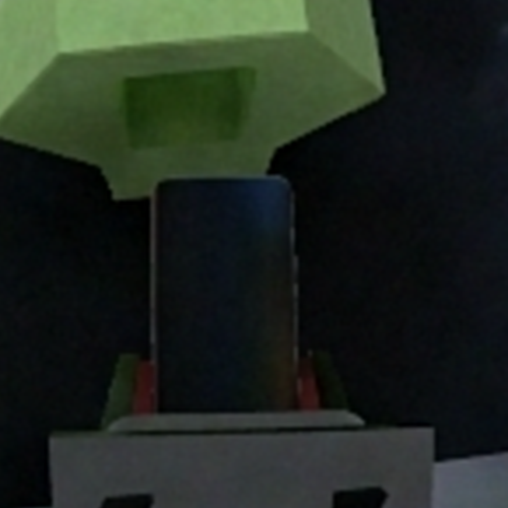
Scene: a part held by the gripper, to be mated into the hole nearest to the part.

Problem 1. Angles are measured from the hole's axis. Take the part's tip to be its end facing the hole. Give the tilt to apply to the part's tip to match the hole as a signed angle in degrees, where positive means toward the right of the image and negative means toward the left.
-5°
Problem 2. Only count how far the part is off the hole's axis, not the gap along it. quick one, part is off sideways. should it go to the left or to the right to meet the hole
to the left
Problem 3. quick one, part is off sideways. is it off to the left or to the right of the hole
to the right
